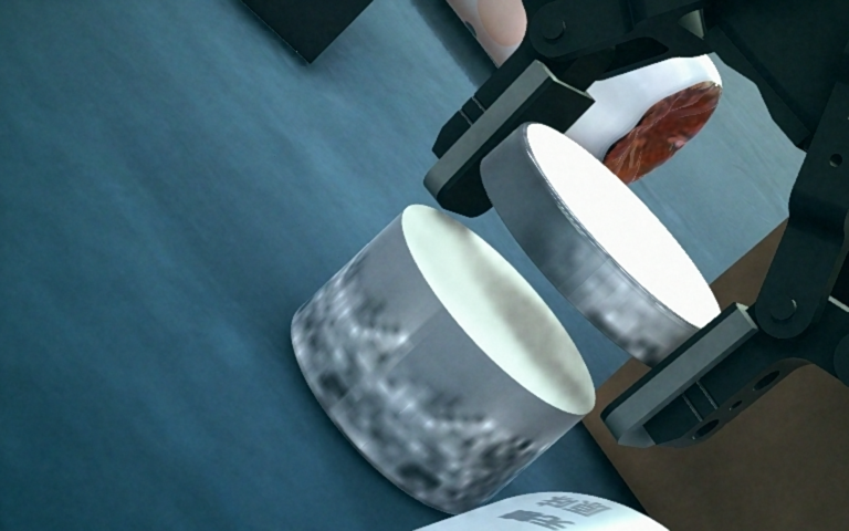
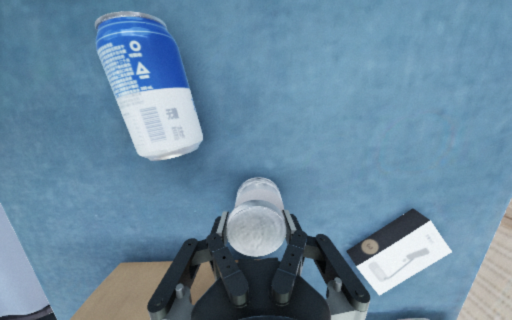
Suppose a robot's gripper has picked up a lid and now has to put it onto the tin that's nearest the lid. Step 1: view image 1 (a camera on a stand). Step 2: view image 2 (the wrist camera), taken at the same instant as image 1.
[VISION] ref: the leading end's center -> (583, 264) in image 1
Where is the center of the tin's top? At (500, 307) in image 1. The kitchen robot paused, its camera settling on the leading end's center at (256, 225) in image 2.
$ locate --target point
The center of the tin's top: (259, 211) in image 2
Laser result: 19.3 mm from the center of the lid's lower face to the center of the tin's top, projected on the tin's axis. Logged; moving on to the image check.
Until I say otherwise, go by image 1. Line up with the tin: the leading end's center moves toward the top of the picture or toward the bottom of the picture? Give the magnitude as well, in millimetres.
5.1 mm up
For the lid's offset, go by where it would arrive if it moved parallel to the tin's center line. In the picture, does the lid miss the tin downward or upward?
It misses downward in the picture.
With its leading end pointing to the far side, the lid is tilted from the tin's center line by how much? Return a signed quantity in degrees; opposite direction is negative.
-0.5
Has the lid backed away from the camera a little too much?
Yes
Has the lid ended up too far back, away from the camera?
Yes
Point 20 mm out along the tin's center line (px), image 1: (567, 246)
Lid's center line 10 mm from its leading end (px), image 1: (617, 232)
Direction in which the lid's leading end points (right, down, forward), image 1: [-0.69, 0.66, 0.29]
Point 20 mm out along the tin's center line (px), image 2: (259, 222)
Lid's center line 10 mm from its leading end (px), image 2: (256, 231)
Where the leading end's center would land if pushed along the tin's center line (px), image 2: (255, 214)
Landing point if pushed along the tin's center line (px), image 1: (518, 323)
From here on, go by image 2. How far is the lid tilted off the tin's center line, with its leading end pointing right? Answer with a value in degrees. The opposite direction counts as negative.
-1.0
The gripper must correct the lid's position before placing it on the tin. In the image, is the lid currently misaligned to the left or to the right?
To the left
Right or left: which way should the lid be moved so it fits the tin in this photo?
right
